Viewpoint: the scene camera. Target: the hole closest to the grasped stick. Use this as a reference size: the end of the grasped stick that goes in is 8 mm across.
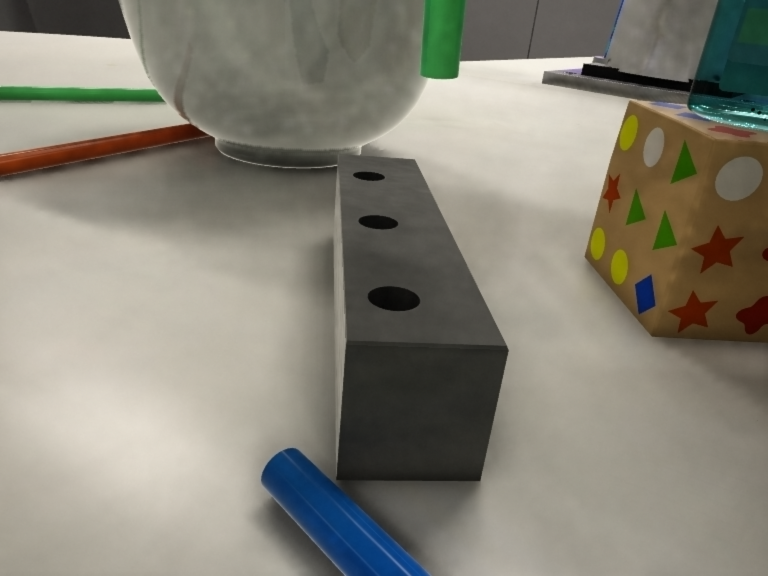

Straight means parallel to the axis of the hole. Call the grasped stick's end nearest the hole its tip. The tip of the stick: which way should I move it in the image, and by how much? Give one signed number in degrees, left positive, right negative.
3°
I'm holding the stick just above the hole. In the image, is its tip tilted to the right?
Yes
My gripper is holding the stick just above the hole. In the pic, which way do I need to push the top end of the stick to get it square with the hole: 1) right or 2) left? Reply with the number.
1
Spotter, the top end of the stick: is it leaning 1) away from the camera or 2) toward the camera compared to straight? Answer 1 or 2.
2
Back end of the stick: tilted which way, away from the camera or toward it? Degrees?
Toward the camera, 5°
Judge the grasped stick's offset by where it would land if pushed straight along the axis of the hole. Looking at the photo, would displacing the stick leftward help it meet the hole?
Yes
